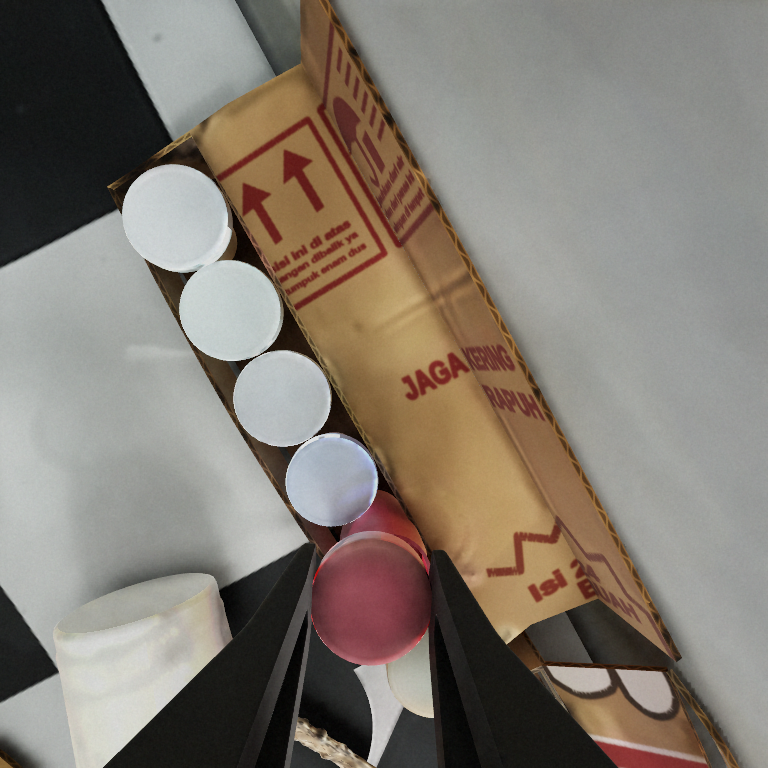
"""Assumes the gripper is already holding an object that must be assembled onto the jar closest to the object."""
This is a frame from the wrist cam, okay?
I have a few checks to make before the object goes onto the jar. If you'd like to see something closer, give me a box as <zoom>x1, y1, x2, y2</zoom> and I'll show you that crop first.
<zoom>260, 460, 480, 680</zoom>
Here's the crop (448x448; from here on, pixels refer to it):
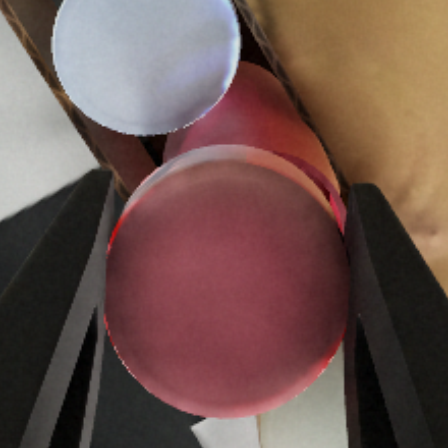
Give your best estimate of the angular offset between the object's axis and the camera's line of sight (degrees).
18 degrees
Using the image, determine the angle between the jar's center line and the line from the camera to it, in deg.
26 degrees
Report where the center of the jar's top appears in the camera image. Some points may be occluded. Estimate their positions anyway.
[259, 240]
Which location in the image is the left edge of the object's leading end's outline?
[110, 287]
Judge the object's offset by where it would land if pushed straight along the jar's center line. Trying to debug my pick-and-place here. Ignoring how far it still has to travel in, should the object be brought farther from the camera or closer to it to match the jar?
Farther
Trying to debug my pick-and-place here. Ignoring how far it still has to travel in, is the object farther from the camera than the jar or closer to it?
Closer
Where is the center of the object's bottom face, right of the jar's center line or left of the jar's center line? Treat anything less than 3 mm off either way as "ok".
Left
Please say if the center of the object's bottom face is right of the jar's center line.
No
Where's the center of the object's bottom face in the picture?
[227, 264]
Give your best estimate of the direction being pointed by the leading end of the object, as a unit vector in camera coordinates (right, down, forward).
[-0.02, 0.09, 1.00]
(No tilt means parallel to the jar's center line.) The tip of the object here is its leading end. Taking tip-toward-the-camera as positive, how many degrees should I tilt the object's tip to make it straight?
10 degrees
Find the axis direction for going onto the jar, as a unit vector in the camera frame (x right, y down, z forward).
[-0.09, -0.07, 0.99]
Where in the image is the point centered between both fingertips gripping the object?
[230, 208]
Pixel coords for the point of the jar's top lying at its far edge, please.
[274, 327]
